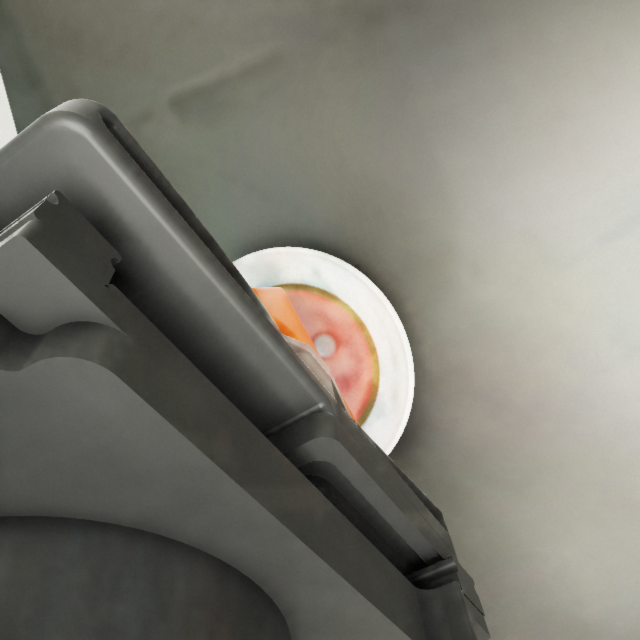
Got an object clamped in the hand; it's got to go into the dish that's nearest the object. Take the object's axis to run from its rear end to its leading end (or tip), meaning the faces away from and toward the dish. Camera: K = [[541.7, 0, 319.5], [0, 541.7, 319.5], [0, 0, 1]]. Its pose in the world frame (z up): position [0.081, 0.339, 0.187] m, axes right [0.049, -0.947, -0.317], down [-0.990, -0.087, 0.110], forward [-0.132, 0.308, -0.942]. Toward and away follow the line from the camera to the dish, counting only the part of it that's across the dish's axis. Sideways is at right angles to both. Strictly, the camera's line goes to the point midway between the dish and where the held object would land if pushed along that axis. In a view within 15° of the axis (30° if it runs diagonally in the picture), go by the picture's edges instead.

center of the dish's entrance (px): [287, 373]
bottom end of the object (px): [289, 383]
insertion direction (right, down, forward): [0.32, -0.11, 0.94]
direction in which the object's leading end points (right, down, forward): [0.23, -0.07, 0.97]
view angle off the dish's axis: 25°
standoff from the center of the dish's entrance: 0.28 cm
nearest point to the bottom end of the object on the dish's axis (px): [284, 375]
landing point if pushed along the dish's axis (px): [292, 382]

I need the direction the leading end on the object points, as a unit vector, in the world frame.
[-0.05, 0.09, -1.00]

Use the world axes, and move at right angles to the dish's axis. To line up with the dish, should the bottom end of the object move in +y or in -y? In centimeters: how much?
+y, 0.20 cm

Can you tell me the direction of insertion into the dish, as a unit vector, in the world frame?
[0.00, 0.00, -1.00]

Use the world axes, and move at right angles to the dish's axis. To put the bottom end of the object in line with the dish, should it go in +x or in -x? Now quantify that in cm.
+x, 0.27 cm

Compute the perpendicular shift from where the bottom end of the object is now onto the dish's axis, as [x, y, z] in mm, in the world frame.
[2.7, 2.0, 0.0]

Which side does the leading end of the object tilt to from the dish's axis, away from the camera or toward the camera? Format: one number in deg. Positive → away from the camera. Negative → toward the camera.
+6
